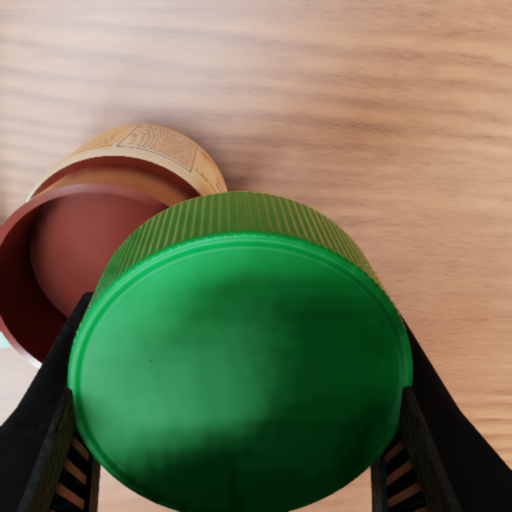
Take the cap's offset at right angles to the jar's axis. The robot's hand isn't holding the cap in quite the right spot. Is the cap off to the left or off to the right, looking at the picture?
It's off to the right.

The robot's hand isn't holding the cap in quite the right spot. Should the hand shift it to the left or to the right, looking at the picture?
It should shift it to the left.
